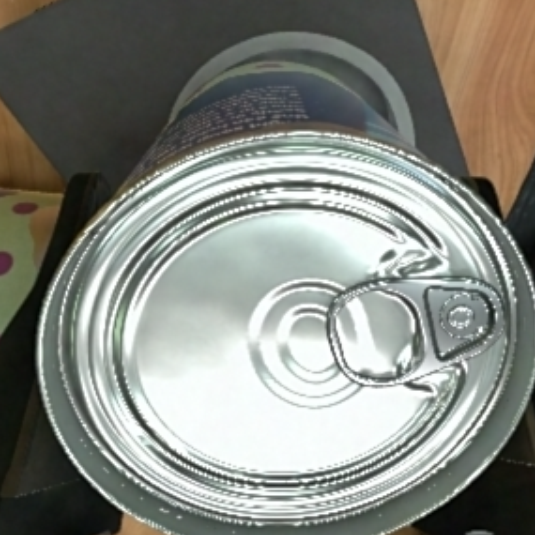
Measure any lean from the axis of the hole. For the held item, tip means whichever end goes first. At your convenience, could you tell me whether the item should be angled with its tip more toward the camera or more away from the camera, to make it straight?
Toward
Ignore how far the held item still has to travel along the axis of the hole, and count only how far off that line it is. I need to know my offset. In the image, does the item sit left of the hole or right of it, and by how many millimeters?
Left of it, 7.1 mm
